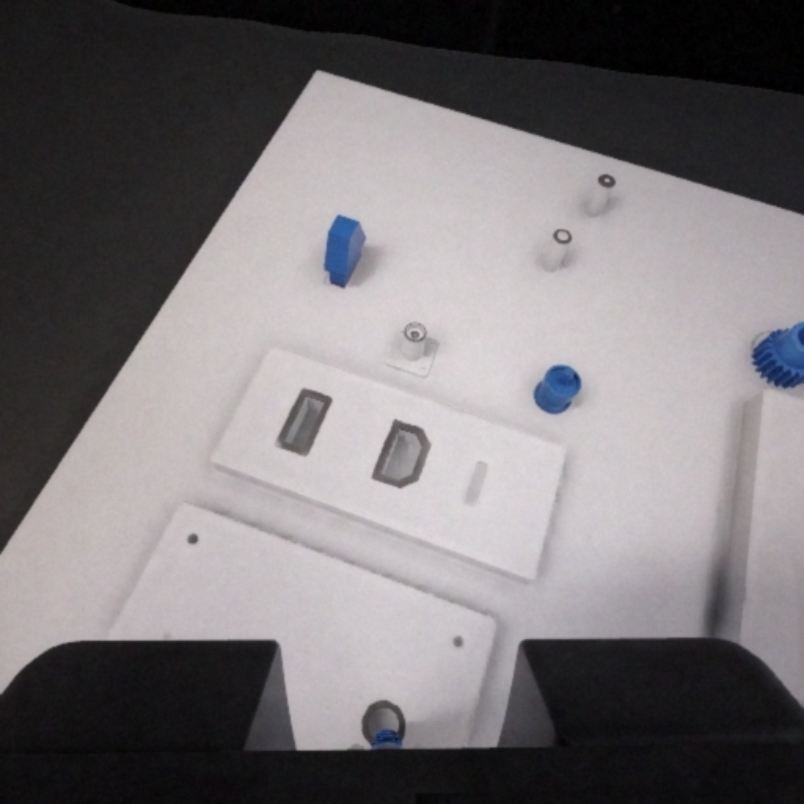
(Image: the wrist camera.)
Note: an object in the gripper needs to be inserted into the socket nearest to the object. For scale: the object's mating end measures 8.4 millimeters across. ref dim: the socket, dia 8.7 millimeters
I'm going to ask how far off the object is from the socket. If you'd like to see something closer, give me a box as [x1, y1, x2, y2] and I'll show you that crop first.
[310, 644, 470, 804]
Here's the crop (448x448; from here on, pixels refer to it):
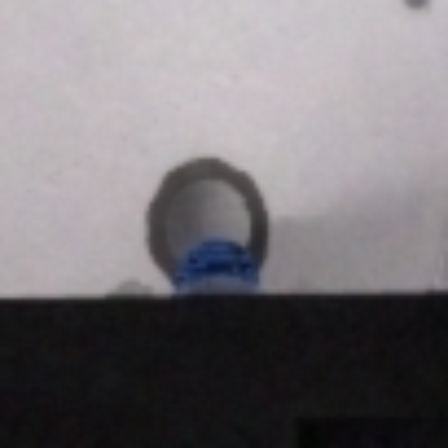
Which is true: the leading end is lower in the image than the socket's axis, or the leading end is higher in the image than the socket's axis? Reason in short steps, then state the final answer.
Leading end at (216,284), socket at (207,227)
Gap along the axis ≈ 8.9 mm
Pushed straight in, it lands at (213,275)
Its miss has a component of 48.5 px down in the image
Scale that way ≈ 11.09 px/mm
Offset = 48.5 / 11.09 = 4.4 mm
So: Lower
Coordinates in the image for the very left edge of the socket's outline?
(165,227)
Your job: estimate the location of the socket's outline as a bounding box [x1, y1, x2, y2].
[165, 179, 250, 276]
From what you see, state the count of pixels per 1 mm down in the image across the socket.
11.0
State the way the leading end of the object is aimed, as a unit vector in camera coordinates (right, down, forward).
[-0.03, 0.25, 0.97]
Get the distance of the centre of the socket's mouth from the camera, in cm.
19.5 cm
